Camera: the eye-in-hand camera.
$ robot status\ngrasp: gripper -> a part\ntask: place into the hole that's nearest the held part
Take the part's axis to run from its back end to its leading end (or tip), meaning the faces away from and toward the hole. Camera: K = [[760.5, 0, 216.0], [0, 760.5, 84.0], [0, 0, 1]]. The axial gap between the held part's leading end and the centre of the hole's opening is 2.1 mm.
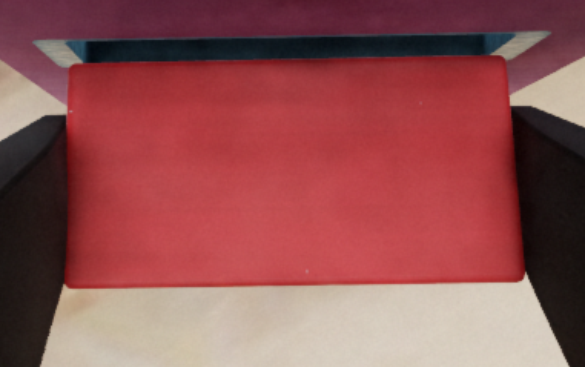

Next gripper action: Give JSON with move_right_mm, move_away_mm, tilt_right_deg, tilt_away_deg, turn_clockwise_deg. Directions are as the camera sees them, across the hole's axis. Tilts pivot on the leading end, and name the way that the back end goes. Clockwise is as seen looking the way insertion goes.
{"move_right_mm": 0.5, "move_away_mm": -1.9, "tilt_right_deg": 0, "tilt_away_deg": 0, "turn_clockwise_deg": -1}

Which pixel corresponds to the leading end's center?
[282, 68]

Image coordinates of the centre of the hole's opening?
[285, 51]

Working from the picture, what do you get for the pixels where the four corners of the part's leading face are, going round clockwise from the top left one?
[66, 61], [508, 52], [474, 74], [86, 81]

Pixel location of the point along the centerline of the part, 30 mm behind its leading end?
[289, 279]

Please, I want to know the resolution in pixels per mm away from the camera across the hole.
1.6

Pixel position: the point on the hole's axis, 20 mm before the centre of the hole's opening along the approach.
[289, 190]

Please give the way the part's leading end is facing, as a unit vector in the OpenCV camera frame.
[-0.02, -0.98, 0.19]

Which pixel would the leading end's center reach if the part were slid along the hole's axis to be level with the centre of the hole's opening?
[282, 54]
